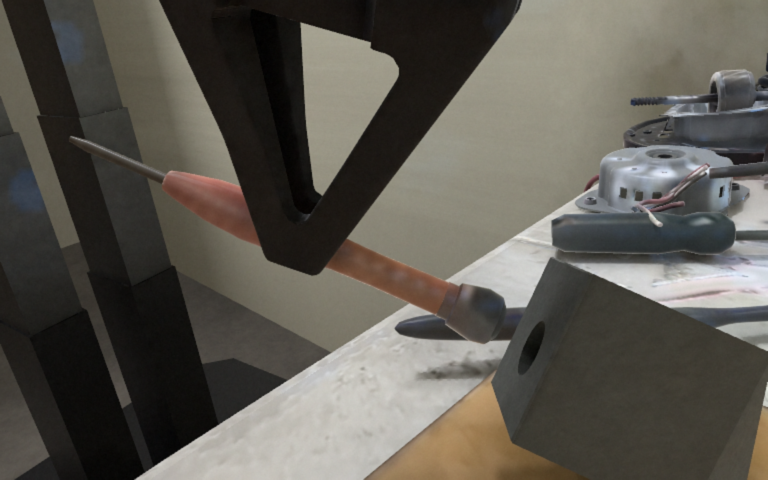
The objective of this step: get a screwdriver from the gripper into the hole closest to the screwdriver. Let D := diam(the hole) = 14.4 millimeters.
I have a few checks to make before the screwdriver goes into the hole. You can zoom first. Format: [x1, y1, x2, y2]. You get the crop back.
[330, 160, 620, 450]
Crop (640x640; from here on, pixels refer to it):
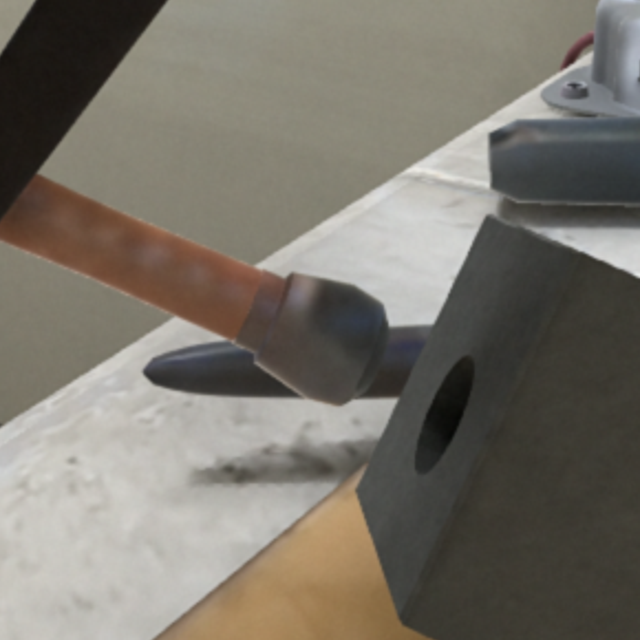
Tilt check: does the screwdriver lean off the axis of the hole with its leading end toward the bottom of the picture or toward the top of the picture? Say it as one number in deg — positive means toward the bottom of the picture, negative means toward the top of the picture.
-1
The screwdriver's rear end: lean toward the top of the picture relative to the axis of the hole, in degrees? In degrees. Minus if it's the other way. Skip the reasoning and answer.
-1
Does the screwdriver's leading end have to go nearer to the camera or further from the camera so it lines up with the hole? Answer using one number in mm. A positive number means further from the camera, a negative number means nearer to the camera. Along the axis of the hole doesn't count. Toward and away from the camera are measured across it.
-0.3
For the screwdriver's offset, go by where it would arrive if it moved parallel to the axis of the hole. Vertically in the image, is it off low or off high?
High
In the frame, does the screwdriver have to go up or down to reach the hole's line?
It has to go down in the frame.
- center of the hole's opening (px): (443, 414)
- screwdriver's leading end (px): (374, 360)
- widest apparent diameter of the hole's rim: 130 px
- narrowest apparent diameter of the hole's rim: 34 px
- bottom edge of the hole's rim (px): (417, 475)
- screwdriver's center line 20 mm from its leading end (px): (211, 290)
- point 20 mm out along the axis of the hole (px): (279, 340)
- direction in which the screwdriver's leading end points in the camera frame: [0.92, 0.39, -0.05]
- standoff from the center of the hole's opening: 9.3 mm
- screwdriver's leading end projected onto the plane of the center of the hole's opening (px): (451, 395)
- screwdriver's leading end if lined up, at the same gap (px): (367, 379)
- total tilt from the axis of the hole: 1°
